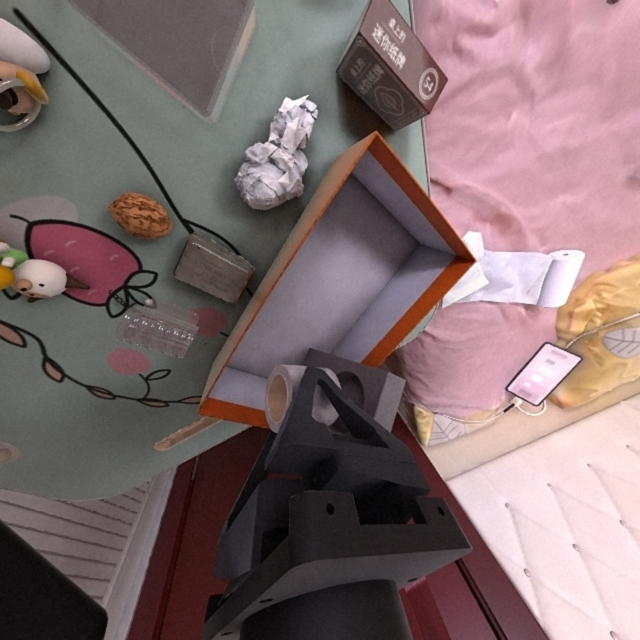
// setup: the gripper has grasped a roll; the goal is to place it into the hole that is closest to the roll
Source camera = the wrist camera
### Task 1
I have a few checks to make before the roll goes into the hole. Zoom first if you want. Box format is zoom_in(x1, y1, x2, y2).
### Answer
zoom_in(250, 330, 400, 480)
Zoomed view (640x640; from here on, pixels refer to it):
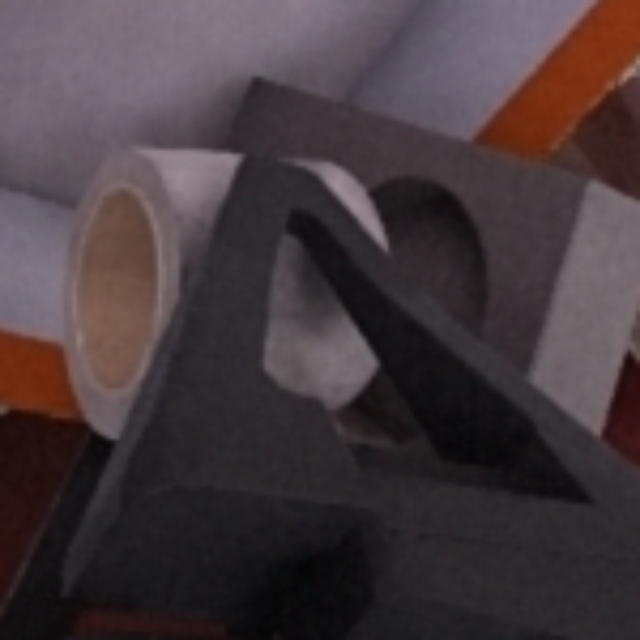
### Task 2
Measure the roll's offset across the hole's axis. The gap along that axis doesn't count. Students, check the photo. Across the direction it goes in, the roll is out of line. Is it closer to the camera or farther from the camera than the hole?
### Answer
Farther
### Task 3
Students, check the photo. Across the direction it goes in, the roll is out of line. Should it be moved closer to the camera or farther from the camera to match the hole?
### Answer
Closer
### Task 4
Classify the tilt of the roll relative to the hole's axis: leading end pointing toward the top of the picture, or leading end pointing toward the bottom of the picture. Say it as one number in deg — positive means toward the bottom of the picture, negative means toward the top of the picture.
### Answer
-14
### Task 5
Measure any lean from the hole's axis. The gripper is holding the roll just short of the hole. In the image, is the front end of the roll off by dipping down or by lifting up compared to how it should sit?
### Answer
up
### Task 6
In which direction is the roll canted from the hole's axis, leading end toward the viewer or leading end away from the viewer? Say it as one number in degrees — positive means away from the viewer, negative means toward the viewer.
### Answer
2
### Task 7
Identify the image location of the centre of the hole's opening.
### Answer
(389, 301)
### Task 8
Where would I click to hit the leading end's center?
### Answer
(316, 280)
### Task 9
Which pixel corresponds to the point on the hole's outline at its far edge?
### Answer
(315, 278)
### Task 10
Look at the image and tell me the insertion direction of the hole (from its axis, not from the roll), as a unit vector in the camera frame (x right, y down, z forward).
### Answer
[0.78, 0.42, 0.47]
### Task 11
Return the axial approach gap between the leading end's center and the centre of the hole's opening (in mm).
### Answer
17 mm
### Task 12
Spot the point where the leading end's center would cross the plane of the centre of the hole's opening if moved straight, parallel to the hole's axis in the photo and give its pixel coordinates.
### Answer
(378, 299)
